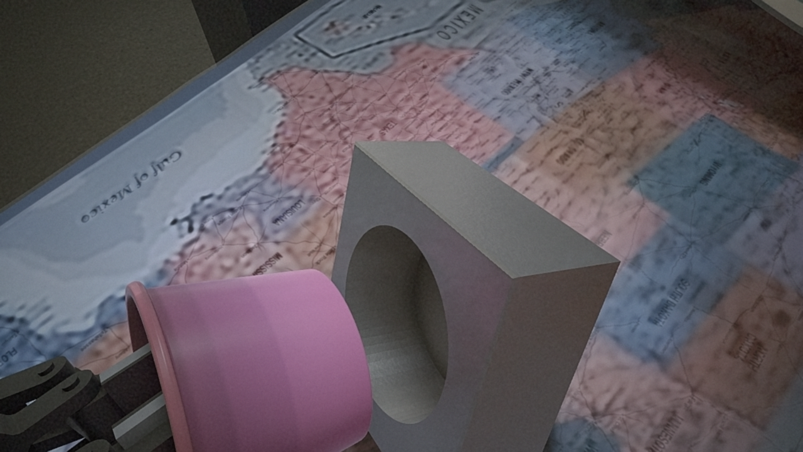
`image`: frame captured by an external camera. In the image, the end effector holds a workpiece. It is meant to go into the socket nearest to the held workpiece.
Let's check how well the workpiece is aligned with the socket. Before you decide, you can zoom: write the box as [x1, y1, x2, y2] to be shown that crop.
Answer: [90, 2, 540, 452]
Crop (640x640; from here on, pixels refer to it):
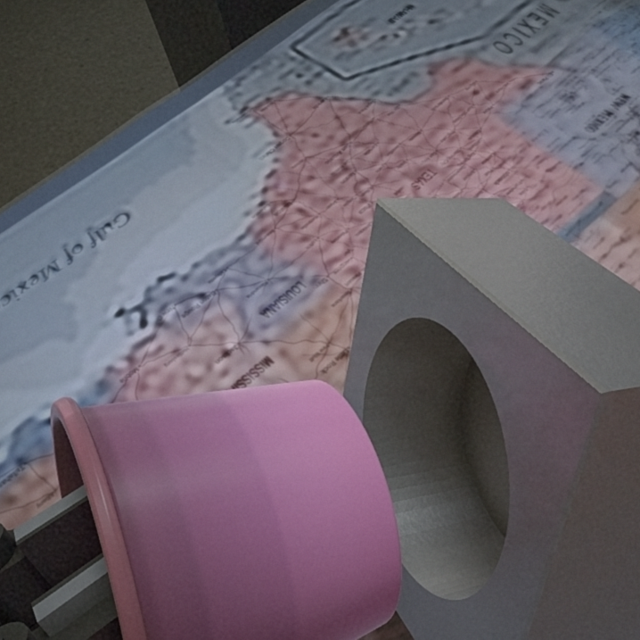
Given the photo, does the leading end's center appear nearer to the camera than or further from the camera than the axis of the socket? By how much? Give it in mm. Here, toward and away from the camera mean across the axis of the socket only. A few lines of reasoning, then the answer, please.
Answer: Leading end at (342, 500), socket at (426, 456)
Gap along the axis ≈ 21.8 mm
Pushed straight in, it lands at (426, 484)
Its miss has a component of 5.2 px further from the camera
Scale that way ≈ 2.08 px/mm
Offset = 5.2 / 2.08 = 2.5 mm
So: further, 2.5 mm
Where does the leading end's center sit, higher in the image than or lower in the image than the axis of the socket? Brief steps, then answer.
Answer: Leading end at (342, 500), socket at (426, 456)
Gap along the axis ≈ 21.8 mm
Pushed straight in, it lands at (426, 484)
Its miss has a component of 26.7 px toward the bottom of the picture
Scale that way ≈ 4.3 px/mm
Offset = 26.7 / 4.3 = 6.2 mm
So: lower
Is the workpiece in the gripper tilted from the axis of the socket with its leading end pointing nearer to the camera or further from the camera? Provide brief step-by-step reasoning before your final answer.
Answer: If it were straight, the workpiece would be seen about 66° from end-on
It's seen about 70° from end-on
Its back end leans 70 - 66 = 4° further from the camera, so its leading end points nearer to the camera
So: nearer
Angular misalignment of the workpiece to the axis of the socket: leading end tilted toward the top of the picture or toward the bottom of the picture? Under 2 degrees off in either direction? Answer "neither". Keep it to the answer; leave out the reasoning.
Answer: up
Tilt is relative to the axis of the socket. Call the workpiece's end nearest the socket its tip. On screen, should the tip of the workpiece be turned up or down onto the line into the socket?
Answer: down
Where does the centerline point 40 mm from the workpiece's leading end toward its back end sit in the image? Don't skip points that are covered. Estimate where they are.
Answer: (161, 559)
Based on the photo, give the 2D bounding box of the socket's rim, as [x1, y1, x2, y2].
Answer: [363, 317, 509, 600]
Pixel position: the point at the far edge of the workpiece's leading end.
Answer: (303, 505)
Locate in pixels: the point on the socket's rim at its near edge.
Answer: (504, 439)
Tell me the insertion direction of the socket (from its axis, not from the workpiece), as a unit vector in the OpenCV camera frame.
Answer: [0.85, -0.07, 0.53]
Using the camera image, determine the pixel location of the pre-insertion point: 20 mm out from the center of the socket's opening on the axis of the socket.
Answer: (349, 470)
